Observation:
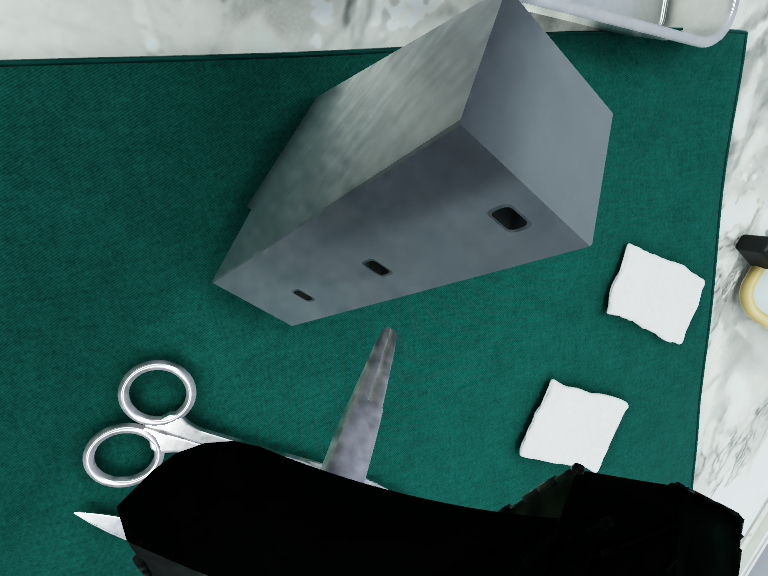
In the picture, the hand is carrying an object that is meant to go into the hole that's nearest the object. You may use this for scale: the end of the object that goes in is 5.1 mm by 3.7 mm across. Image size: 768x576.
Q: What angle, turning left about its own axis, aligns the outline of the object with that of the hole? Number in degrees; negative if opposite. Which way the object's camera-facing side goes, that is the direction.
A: -16
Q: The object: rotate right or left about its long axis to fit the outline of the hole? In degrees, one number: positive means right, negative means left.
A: 16
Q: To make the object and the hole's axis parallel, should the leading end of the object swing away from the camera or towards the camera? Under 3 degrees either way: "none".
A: Towards
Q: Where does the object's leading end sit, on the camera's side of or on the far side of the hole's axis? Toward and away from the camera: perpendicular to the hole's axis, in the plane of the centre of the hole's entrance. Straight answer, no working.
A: Camera's side
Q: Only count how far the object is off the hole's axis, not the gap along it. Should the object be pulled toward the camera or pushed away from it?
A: pushed
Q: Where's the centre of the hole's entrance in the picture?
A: [377, 268]
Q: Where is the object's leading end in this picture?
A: [390, 329]
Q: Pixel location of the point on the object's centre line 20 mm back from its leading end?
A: [364, 406]
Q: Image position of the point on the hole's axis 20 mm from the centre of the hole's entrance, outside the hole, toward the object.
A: [348, 342]
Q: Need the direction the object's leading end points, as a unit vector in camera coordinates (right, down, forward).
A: [0.25, -0.65, 0.71]
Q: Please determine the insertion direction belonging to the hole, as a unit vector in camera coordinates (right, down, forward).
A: [0.31, -0.85, 0.42]
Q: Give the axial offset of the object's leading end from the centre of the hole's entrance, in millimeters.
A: 15.7
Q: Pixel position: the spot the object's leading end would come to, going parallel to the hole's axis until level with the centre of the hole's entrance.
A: [411, 268]
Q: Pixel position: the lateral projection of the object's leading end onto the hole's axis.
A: [355, 325]
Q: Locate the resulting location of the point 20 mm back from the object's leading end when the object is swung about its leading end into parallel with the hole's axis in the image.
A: [359, 419]
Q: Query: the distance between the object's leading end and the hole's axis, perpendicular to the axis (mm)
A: 9.4
